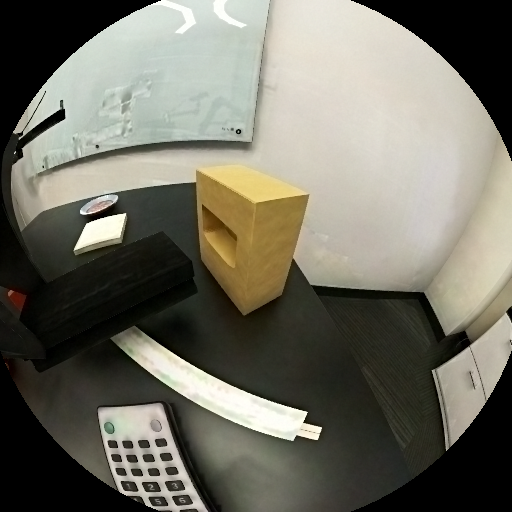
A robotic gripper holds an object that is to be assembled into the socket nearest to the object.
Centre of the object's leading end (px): [179, 260]
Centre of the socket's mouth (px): [216, 235]
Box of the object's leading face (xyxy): [163, 229, 201, 297]
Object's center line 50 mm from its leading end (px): [114, 289]
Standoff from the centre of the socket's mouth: 33.7 mm
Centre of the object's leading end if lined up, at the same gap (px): [175, 248]
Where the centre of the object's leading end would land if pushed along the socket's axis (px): [220, 246]
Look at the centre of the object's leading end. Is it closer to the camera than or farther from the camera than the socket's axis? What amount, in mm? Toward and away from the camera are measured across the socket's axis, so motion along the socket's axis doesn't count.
Closer, 1.2 mm
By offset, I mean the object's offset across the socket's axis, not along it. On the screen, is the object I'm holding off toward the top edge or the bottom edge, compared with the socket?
bottom
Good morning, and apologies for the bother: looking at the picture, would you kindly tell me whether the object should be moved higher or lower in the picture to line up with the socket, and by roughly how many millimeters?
Higher, by 9.1 mm
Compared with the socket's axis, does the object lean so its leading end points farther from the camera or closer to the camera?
Farther
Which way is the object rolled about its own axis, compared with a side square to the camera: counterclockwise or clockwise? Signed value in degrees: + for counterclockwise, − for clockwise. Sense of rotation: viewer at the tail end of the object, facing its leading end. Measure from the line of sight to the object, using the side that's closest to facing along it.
-34
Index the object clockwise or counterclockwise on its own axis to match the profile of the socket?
Clockwise
